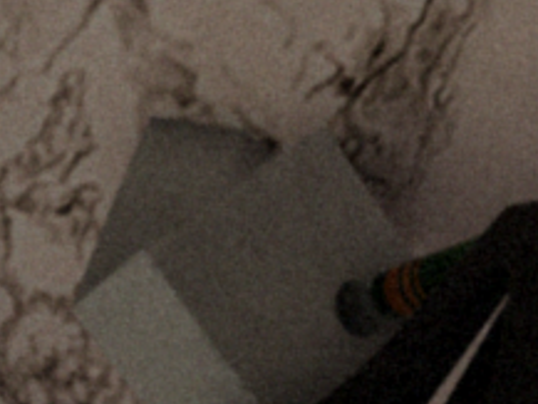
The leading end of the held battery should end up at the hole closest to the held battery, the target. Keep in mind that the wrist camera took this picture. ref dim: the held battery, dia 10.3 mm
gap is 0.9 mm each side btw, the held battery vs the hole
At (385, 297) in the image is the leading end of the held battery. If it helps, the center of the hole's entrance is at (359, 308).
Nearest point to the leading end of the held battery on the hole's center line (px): (363, 306)
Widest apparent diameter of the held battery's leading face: 50 px
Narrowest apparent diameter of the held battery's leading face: 35 px
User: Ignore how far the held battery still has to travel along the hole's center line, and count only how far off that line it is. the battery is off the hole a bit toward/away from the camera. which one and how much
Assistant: away, 6.7 mm
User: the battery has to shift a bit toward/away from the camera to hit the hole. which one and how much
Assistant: toward, 6.7 mm
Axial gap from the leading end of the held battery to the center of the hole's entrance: 1.4 mm
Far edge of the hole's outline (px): (379, 300)
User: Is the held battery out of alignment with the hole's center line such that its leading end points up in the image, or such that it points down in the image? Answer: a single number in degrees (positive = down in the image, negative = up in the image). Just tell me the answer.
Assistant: -1.1
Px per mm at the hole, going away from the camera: 3.7
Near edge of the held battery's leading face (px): (368, 303)
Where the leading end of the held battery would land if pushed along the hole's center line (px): (381, 298)
